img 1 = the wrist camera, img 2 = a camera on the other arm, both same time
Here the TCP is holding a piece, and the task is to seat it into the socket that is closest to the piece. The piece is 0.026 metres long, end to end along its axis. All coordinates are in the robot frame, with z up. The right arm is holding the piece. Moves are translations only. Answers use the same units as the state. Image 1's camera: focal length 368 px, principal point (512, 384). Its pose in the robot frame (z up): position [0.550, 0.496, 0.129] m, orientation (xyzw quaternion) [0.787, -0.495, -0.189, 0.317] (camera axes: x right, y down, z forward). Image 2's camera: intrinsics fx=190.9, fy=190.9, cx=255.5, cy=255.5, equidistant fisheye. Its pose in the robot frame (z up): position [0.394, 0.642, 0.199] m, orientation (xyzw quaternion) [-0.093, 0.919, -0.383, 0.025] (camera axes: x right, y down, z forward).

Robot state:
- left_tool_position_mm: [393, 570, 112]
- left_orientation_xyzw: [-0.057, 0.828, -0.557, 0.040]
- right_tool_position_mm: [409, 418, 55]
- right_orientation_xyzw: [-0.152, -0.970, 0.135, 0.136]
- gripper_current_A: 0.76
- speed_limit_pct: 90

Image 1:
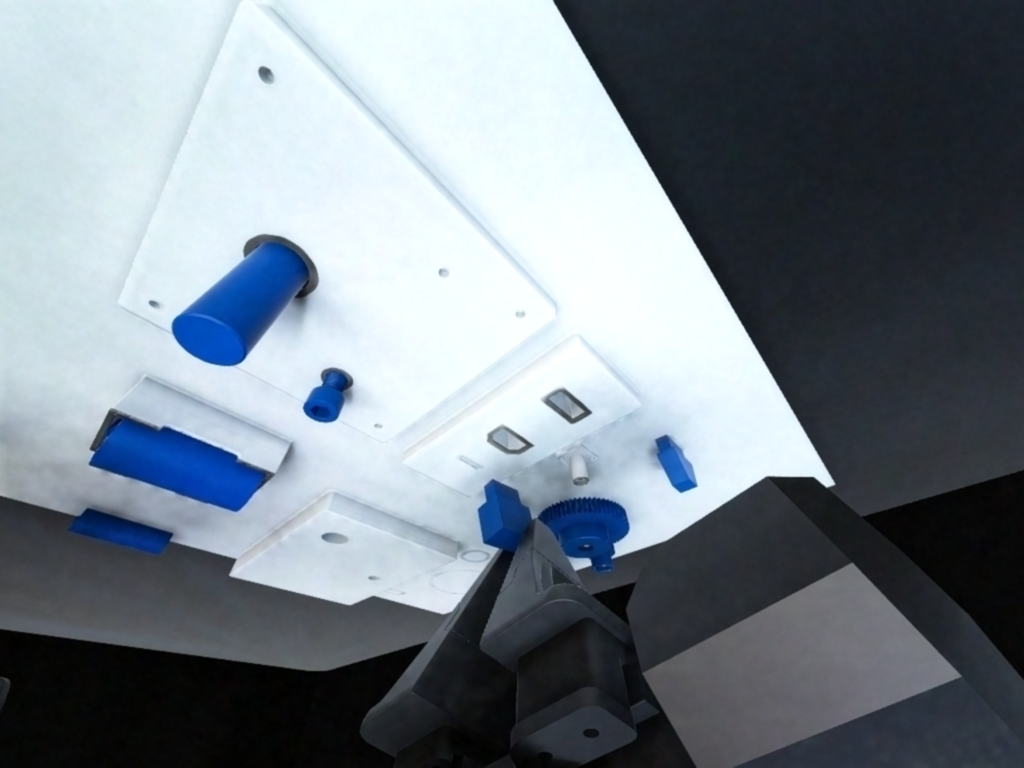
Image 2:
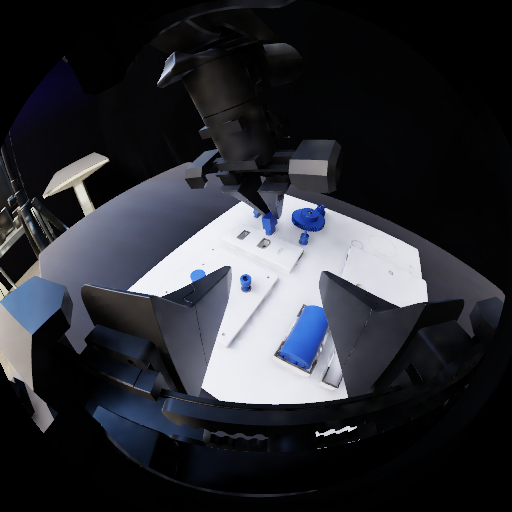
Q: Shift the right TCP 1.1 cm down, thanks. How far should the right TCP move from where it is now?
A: [0, 0, -11]
